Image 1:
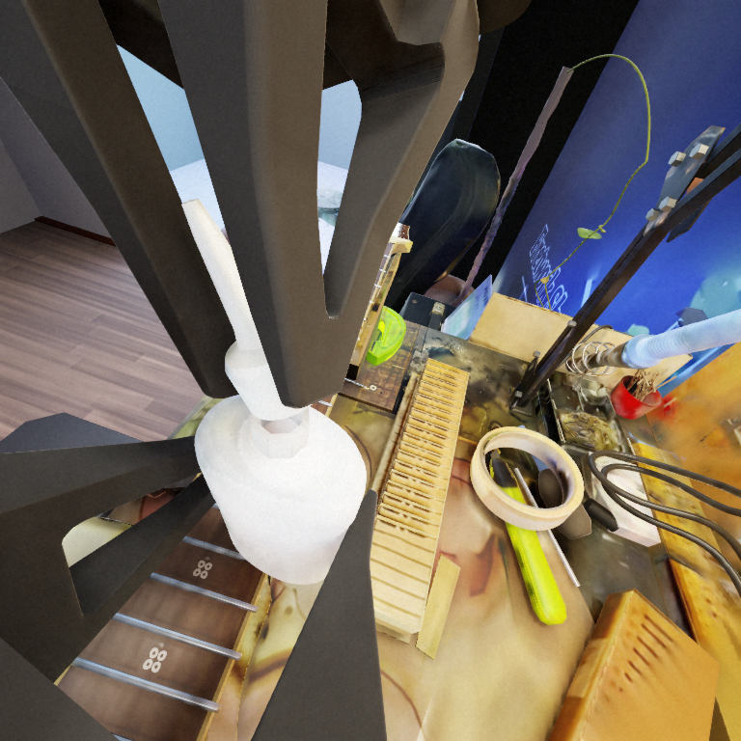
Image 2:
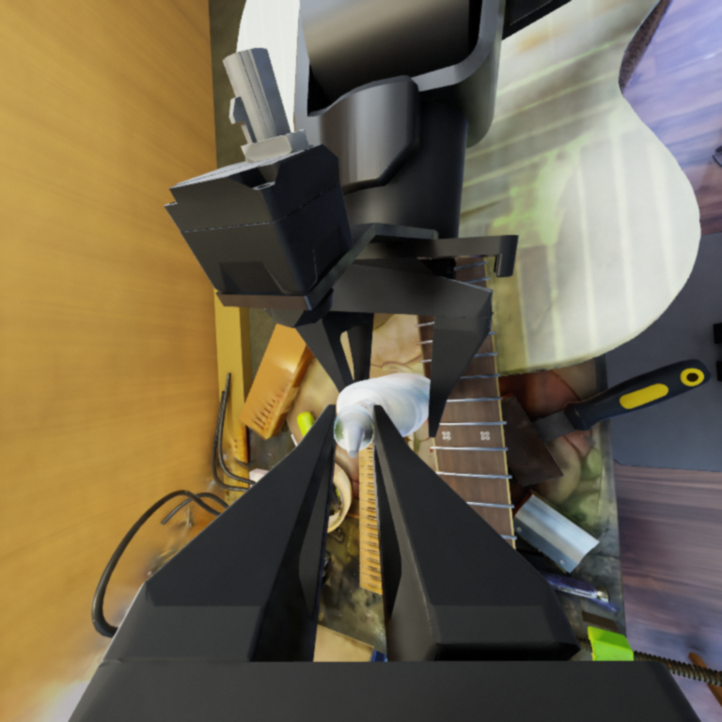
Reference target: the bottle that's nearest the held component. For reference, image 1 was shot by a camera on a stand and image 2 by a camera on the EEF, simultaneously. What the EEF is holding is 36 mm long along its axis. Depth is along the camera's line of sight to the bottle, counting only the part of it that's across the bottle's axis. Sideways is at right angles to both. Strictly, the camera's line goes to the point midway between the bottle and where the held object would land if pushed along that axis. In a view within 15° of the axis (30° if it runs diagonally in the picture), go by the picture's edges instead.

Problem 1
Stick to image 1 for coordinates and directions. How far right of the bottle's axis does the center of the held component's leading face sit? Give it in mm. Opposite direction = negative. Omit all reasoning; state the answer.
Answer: 1.6

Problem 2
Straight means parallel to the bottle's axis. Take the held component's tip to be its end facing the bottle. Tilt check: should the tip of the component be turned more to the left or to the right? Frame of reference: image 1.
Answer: left

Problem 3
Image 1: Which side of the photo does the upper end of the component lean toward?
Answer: The left.

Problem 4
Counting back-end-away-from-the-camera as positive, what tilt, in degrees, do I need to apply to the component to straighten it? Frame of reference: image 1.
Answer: -13 degrees

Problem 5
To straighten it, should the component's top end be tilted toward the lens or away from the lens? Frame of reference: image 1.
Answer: Toward the lens, 13 degrees.

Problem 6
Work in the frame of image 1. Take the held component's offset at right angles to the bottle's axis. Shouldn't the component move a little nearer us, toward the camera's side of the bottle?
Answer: Yes

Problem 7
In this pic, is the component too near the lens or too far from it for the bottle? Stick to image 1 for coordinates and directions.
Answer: Too far
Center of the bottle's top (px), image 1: (280, 415)
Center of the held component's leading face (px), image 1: (288, 389)
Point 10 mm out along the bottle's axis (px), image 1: (279, 385)
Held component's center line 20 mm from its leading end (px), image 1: (242, 301)
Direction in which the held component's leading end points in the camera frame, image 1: [0.22, 0.76, 0.61]
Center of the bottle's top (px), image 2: (360, 415)
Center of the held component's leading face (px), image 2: (354, 423)
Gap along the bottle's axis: 6.0 mm
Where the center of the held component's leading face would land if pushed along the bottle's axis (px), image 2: (360, 420)
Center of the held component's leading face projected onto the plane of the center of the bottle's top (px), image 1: (288, 406)

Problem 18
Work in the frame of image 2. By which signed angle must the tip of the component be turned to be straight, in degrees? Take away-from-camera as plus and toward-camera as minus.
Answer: -22°

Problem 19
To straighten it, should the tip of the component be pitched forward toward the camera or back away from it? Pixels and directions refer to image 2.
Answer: The tip should be pitched forward toward the camera.
